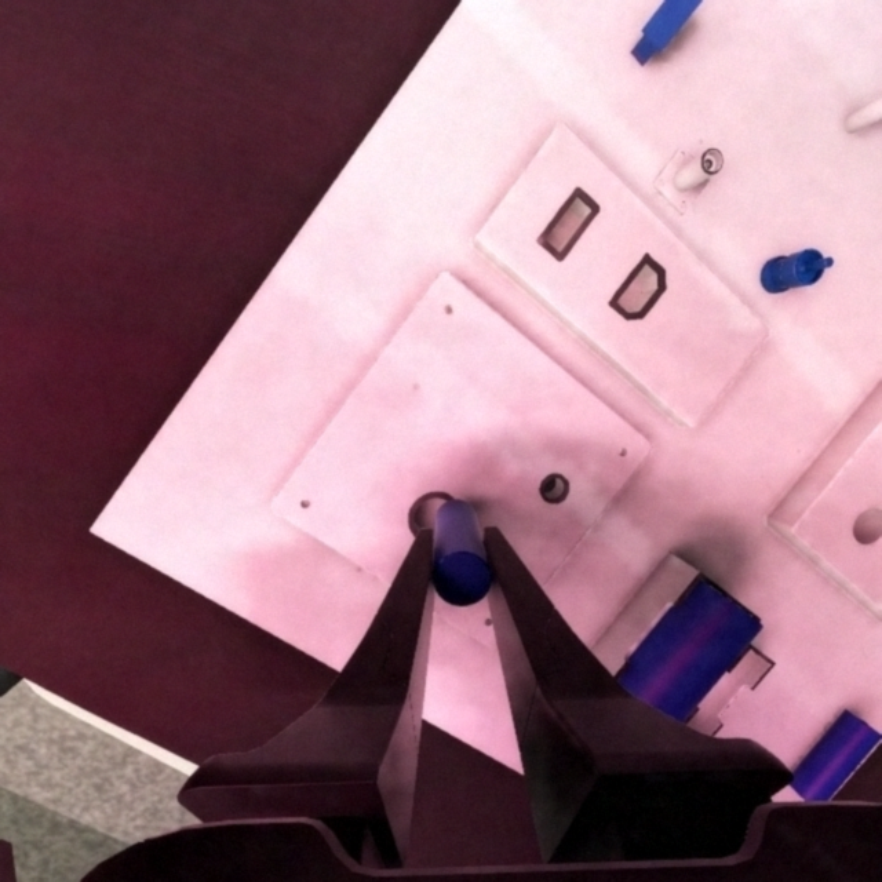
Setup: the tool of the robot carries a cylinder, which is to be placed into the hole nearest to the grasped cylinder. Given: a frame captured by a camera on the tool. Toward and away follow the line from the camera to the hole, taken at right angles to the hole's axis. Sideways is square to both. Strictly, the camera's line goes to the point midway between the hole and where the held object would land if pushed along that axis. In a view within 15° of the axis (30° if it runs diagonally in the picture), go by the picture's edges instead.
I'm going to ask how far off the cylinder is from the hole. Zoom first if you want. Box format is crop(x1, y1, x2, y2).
crop(370, 460, 520, 610)
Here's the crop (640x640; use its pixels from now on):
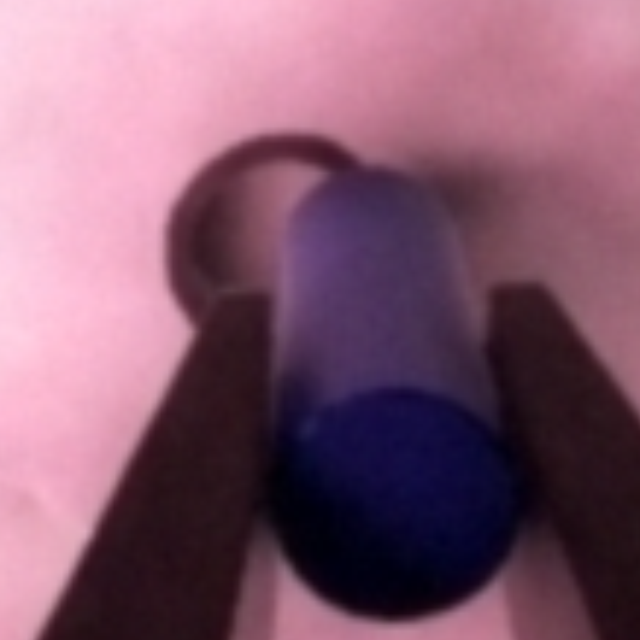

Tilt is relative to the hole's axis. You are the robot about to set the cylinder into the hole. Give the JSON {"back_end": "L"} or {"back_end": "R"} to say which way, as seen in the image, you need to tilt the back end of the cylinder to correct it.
{"back_end": "R"}

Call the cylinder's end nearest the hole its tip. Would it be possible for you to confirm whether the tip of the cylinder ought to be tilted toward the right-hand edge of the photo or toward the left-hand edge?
It ought to be tilted toward the left-hand edge.

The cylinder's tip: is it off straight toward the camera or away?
Away, by 4°.
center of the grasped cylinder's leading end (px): [369, 248]
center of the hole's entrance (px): [282, 249]
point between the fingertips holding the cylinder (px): [360, 331]
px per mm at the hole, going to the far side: 10.2
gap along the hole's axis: 3 mm
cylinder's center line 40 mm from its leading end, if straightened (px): [461, 452]
